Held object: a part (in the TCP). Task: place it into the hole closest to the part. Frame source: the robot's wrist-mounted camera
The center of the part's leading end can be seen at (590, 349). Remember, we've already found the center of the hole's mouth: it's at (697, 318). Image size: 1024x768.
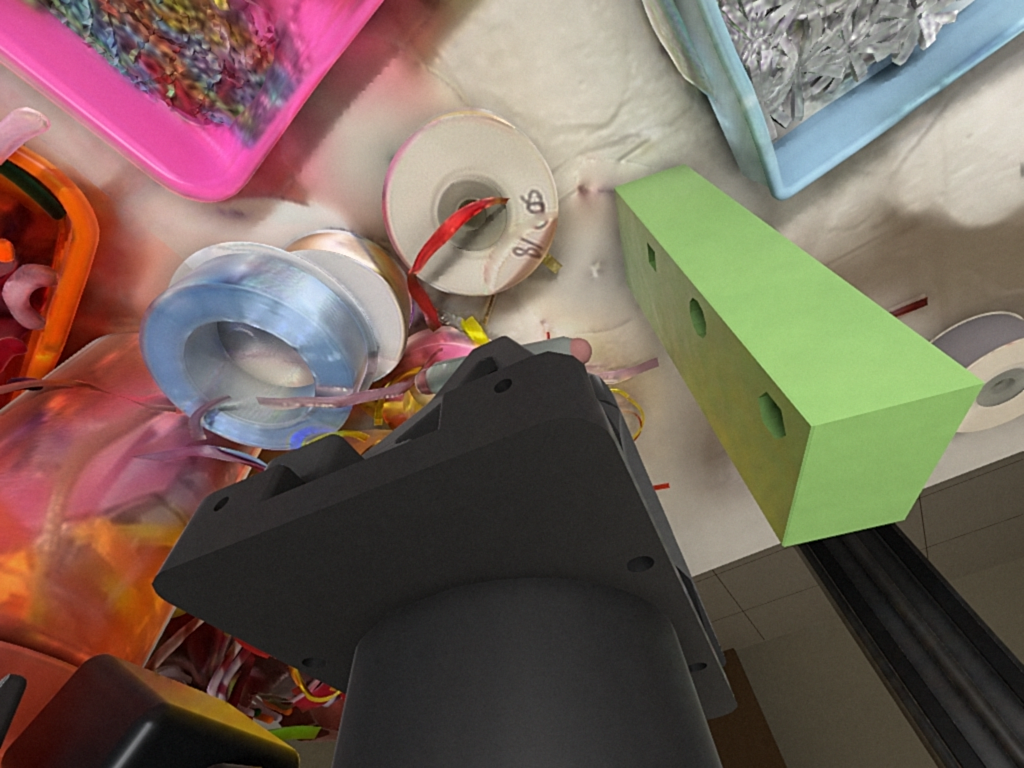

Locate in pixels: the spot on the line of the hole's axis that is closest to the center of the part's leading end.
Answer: (591, 348)
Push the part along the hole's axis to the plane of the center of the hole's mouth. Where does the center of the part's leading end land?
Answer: (693, 319)
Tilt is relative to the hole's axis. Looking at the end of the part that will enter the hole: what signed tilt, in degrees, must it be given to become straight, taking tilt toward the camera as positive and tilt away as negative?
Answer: -22°
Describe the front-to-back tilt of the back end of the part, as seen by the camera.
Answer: Leaning away from the camera
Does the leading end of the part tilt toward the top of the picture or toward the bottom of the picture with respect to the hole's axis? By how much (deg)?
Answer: 5 degrees down
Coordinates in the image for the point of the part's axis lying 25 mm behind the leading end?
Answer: (521, 362)
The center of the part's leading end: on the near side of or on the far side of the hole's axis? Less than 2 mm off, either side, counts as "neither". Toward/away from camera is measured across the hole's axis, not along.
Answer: far side
